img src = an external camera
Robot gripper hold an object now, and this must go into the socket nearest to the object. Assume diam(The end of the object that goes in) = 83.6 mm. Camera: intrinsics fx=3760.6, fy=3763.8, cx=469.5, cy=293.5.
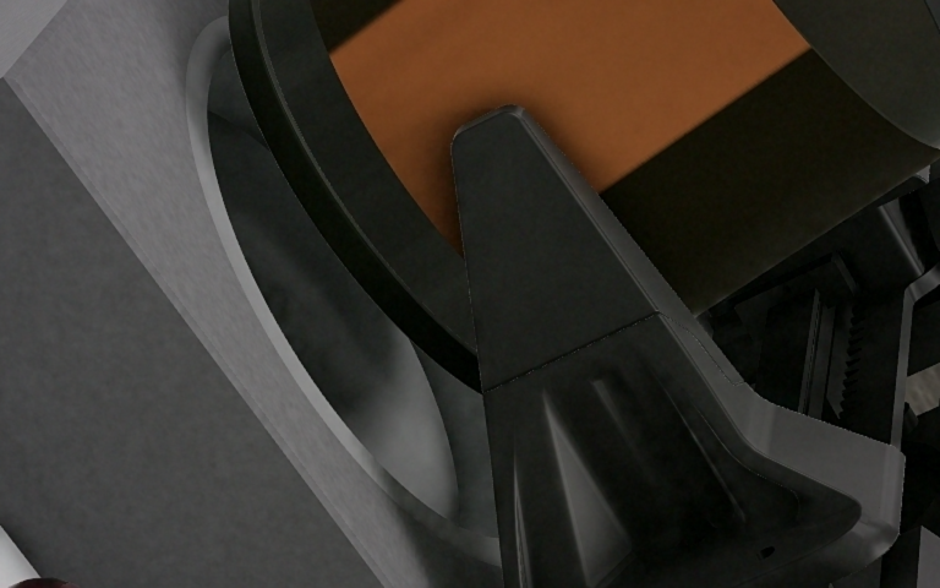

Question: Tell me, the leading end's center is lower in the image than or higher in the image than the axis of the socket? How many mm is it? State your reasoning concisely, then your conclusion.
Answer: Leading end at (409, 183), socket at (385, 286)
Gap along the axis ≈ 11.4 mm
Pushed straight in, it lands at (350, 220)
Its miss has a component of 74.7 px toward the top of the picture
Scale that way ≈ 6.53 px/mm
Offset = 74.7 / 6.53 = 11.4 mm
Answer: Higher, 11.4 mm
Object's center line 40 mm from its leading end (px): (614, 36)
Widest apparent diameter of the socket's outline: 564 px
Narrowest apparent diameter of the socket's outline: 208 px
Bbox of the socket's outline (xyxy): [208, 43, 550, 538]
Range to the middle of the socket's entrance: 57.5 cm
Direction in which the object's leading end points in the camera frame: [-0.77, 0.54, 0.36]
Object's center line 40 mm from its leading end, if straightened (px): (624, 51)
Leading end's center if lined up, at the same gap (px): (444, 250)
